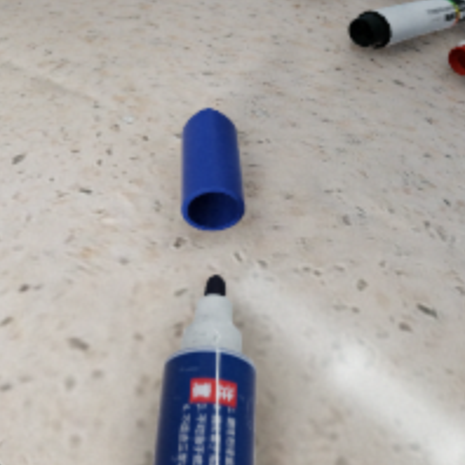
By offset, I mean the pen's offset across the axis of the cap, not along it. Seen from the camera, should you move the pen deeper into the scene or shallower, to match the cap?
Deeper

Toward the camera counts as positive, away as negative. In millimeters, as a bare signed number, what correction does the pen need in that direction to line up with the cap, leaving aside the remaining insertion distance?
-2.0

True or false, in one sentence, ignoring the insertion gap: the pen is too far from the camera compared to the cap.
False, it is not too far from the camera.

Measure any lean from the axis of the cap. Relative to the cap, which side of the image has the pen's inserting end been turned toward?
Right

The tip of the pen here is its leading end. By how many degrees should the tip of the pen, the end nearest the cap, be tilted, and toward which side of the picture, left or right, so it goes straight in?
6° to the left
